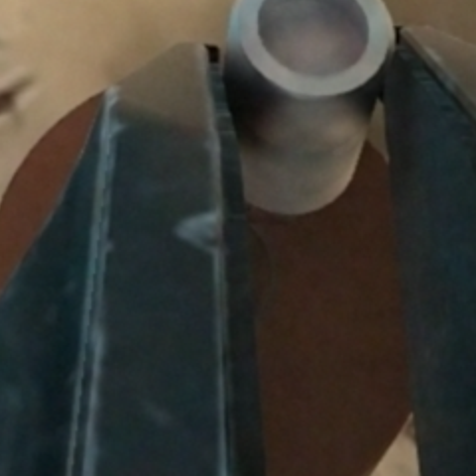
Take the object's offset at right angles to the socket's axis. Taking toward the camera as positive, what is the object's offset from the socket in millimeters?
4.0 mm

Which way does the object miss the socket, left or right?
right

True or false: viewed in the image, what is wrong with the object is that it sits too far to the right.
True
